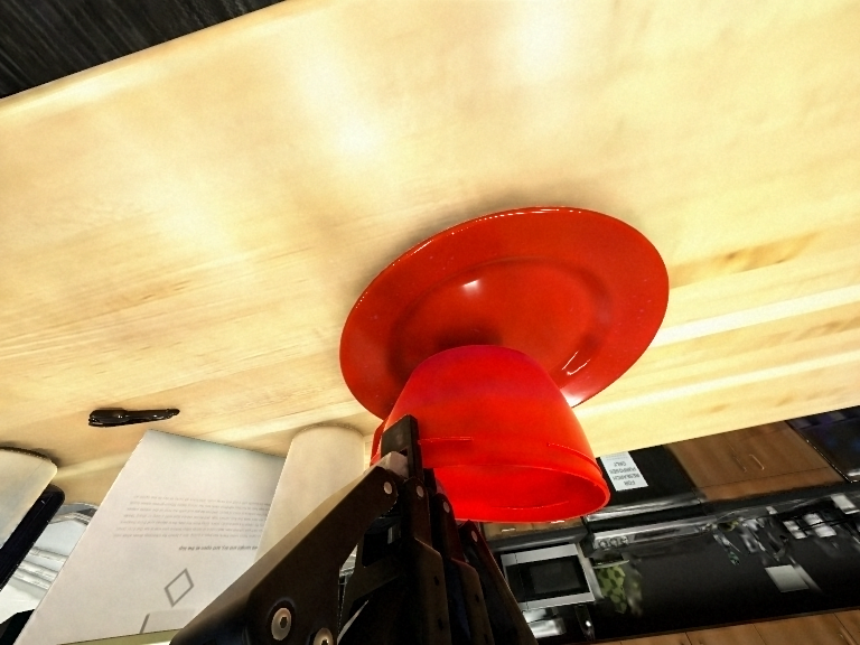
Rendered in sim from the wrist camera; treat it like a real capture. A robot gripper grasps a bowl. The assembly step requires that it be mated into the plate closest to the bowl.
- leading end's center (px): (475, 382)
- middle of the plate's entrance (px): (501, 362)
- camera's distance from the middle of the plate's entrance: 24.9 cm
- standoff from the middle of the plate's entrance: 0.0154 m
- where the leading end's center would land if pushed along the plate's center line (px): (471, 366)

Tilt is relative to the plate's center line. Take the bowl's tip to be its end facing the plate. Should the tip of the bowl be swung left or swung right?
It should be swung left.
